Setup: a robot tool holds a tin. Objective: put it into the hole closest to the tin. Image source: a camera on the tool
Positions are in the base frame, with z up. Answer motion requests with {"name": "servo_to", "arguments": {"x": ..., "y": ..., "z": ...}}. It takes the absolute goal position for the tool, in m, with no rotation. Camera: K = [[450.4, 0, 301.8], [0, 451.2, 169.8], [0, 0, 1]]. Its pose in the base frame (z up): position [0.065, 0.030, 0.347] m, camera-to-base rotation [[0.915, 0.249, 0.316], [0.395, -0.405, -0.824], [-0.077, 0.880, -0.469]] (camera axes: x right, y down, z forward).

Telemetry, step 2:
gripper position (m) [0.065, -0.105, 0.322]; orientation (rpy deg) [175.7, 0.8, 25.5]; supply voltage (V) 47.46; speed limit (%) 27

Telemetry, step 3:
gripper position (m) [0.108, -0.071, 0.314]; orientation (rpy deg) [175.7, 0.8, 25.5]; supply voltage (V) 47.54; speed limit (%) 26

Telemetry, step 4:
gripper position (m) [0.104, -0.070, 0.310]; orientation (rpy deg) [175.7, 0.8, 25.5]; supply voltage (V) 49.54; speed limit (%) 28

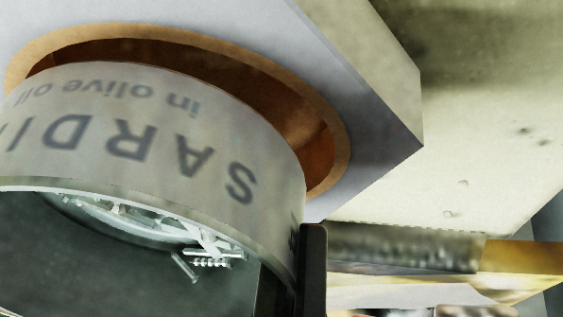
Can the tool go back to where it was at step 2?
{"name": "servo_to", "arguments": {"x": 0.065, "y": -0.105, "z": 0.322}}
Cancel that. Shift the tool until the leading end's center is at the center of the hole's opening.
{"name": "servo_to", "arguments": {"x": 0.109, "y": -0.064, "z": 0.302}}
